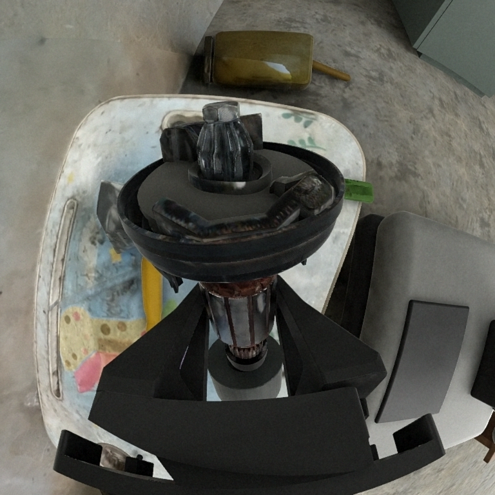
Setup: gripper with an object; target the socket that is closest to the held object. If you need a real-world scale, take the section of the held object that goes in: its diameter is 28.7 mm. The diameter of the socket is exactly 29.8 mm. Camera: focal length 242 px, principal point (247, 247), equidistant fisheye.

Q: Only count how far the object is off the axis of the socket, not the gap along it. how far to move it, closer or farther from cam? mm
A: farther, 8 mm
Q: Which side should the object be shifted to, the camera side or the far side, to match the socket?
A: The far side, 8 mm.
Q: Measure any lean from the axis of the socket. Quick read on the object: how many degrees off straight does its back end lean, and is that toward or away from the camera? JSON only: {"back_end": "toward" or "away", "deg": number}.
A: {"back_end": "toward", "deg": 12}
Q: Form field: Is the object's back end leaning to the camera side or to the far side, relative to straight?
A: The back end leans 12° to the camera side.
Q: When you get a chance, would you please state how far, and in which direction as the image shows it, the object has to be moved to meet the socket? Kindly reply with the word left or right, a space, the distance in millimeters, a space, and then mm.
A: left 2 mm
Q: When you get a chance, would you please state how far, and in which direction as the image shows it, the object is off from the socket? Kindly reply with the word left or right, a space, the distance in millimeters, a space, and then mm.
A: right 2 mm
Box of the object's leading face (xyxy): [229, 339, 265, 371]
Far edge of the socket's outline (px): (242, 342)
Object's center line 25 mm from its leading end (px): (245, 340)
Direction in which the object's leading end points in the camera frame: [0.05, 0.75, 0.65]
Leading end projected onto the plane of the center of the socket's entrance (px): (248, 364)
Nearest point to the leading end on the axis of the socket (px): (243, 347)
